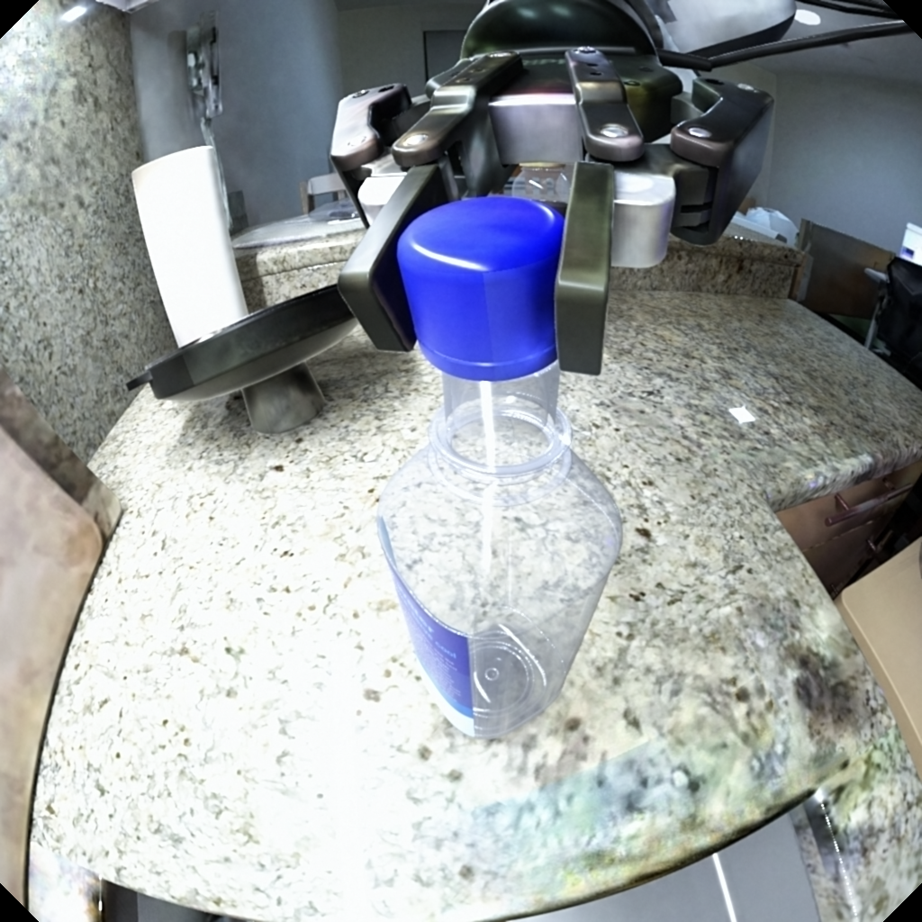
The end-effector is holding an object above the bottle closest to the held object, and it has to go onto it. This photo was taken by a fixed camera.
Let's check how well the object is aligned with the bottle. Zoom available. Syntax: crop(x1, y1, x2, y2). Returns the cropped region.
crop(330, 150, 590, 410)
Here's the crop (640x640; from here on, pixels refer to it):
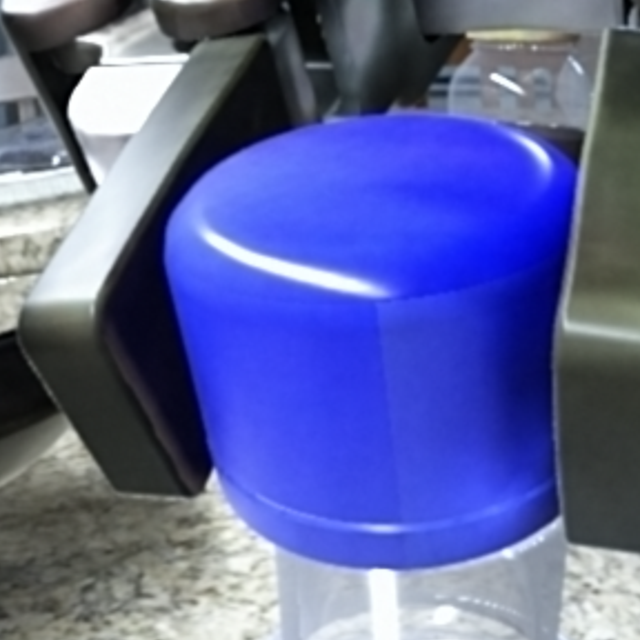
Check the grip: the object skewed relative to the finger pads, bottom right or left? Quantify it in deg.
2° left
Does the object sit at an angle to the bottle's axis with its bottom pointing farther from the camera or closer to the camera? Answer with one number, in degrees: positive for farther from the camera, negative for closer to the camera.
15
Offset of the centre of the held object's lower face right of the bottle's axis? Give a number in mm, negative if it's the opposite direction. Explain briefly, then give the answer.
Bottom at (406,439), bottle at (420,498)
Gap along the axis ≈ 6.0 mm
Pushed straight on, it lands at (406,505)
Its miss has a component of 14.1 px left
Scale that way ≈ 11.96 px/mm
Offset = 14.1 / 11.96 = 1.2 mm
So: -1.2
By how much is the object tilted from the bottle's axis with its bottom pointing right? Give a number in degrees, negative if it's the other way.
4
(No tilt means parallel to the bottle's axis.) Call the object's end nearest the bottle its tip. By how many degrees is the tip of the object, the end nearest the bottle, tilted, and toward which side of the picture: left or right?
4° to the right
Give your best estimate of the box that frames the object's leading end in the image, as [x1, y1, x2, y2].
[217, 338, 598, 573]
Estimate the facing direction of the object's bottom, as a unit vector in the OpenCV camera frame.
[0.14, 0.57, 0.81]
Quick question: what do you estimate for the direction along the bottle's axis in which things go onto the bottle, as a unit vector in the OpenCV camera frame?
[0.04, 0.76, 0.65]
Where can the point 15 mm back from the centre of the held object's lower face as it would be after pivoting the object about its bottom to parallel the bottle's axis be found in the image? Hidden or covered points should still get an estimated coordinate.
(404,259)
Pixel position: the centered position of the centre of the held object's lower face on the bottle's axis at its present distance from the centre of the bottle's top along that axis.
(420,433)
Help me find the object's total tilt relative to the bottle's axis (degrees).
16
